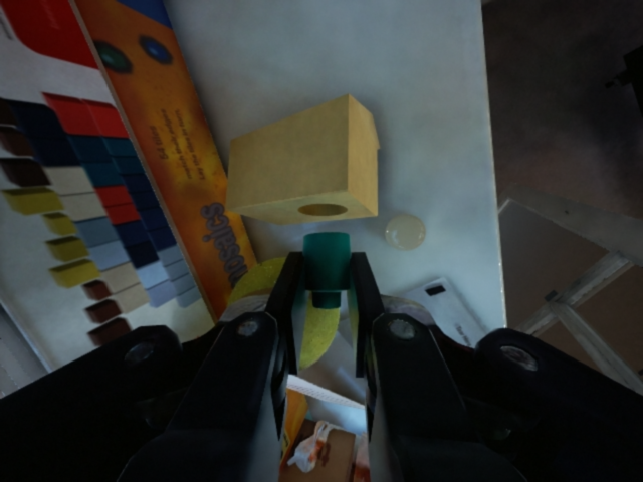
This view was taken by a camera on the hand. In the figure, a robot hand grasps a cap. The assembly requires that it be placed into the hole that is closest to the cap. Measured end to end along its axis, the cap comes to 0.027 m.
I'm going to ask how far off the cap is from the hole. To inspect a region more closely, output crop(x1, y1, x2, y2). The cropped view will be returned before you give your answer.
crop(240, 170, 430, 360)
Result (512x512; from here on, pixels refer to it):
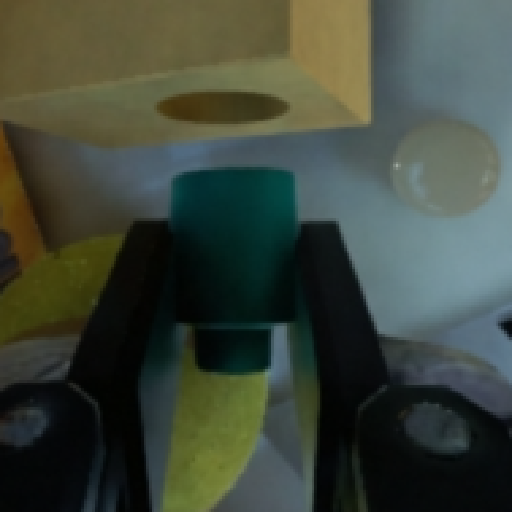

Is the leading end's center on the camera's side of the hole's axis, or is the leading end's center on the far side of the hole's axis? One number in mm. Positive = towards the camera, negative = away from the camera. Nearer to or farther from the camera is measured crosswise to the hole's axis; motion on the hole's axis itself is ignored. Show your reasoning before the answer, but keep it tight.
Leading end at (232, 175), hole at (221, 109)
Gap along the axis ≈ 10.3 mm
Pushed straight in, it lands at (233, 106)
Its miss has a component of 3.3 px towards the camera
Scale that way ≈ 1.79 px/mm
Offset = 3.3 / 1.79 = 1.8 mm
So: 1.8
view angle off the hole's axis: 75°
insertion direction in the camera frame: [0.02, -0.99, 0.12]
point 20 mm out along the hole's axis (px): (218, 242)
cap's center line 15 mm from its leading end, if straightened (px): (230, 279)
